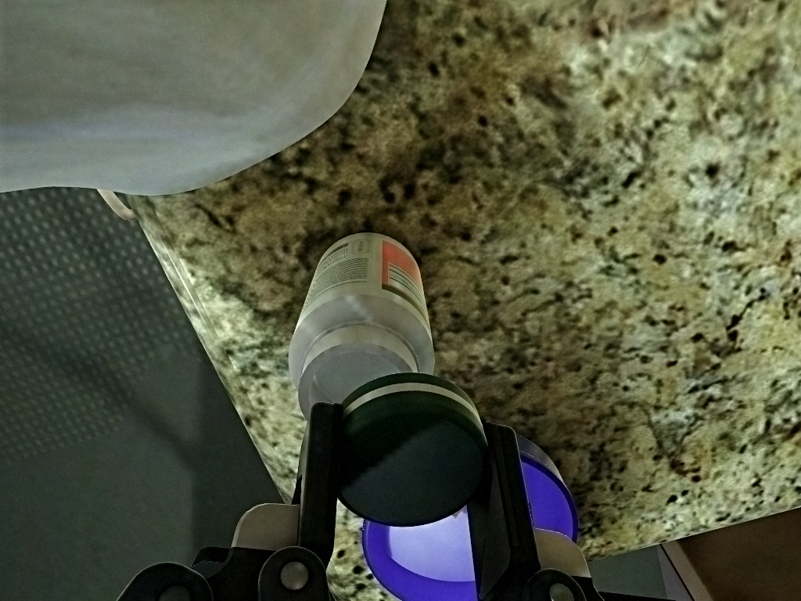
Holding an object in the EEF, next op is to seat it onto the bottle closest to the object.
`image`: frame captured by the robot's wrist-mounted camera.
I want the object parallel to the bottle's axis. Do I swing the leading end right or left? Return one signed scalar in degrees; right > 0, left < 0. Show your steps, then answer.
Leading end at (405, 433)
10 mm back along its center line: (408, 461)
If it were straight, that would be at (406, 457)
The difference has a component of 2.3 px right
At about 4.06 px/mm, that's 2.3 / 4.06 = 0.6 mm
Its back end leans asin(0.6 / 10) = 3° that way, so its leading end points left
Answer: 3
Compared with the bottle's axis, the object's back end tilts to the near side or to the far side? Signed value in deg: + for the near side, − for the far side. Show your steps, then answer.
If it were straight, the object would be seen about 35° from end-on
It's seen about 41° from end-on
Its back end leans 41 - 35 = 6° to the far side, so its leading end points to the near side
Answer: -6
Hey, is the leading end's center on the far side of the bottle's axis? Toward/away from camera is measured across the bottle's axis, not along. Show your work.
Leading end at (405, 433), bottle at (359, 396)
Gap along the axis ≈ 27.5 mm
Pushed straight on, it lands at (402, 381)
Its miss has a component of 16.0 px to the near side
Scale that way ≈ 2.82 px/mm
Offset = 16.0 / 2.82 = 5.7 mm
Answer: no
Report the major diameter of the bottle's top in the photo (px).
122 px
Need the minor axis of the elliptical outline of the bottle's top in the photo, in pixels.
104 px
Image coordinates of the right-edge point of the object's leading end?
(479, 431)
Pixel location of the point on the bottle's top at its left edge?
(297, 396)
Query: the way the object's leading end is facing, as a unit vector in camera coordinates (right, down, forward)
[-0.08, -0.47, 0.88]
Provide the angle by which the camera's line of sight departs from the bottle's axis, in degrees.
32°
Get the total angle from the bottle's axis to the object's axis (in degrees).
7°
